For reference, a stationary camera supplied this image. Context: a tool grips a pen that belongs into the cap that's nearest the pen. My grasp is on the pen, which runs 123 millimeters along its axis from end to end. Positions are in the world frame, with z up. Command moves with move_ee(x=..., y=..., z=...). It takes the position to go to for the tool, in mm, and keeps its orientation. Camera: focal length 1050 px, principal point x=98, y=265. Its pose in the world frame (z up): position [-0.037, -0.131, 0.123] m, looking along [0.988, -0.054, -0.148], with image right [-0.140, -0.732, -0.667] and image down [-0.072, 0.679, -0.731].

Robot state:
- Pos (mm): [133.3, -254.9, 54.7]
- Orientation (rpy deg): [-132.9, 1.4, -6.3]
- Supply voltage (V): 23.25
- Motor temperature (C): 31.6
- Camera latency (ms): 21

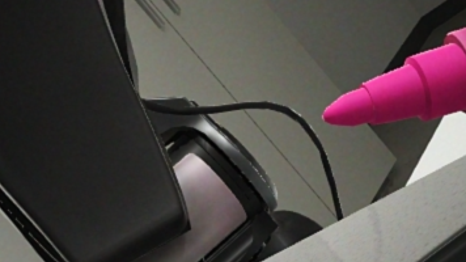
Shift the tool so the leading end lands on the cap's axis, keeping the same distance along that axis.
move_ee(x=133.5, y=-255.0, z=57.6)
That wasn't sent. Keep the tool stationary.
move_ee(x=133.3, y=-254.9, z=54.7)
